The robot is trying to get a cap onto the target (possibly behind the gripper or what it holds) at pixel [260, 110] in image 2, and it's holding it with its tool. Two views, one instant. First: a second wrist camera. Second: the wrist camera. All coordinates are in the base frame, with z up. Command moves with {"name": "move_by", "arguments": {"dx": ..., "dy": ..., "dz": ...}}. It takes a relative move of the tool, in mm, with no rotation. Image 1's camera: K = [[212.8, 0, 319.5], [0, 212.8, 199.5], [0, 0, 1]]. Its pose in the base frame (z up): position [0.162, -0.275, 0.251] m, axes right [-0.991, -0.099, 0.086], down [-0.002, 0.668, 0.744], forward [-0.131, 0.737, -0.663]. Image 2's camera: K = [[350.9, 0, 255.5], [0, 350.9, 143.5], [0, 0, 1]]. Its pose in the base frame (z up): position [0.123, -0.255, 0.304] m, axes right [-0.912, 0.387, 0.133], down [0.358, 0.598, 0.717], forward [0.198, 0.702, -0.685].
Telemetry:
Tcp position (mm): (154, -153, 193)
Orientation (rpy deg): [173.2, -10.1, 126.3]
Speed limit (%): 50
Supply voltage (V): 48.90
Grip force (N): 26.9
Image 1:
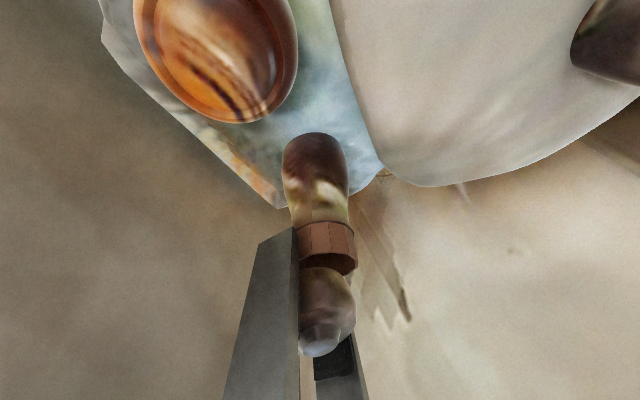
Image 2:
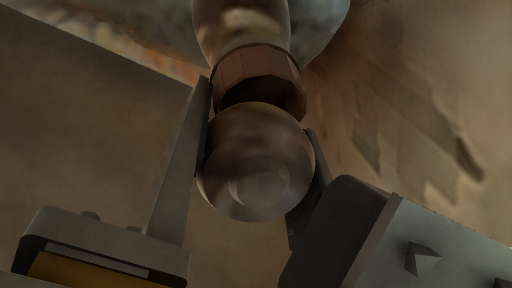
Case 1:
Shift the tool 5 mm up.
{"name": "move_by", "arguments": {"dx": 0, "dy": 0, "dz": 5}}
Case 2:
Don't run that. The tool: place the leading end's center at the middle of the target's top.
{"name": "move_by", "arguments": {"dx": -9, "dy": -8, "dz": -11}}
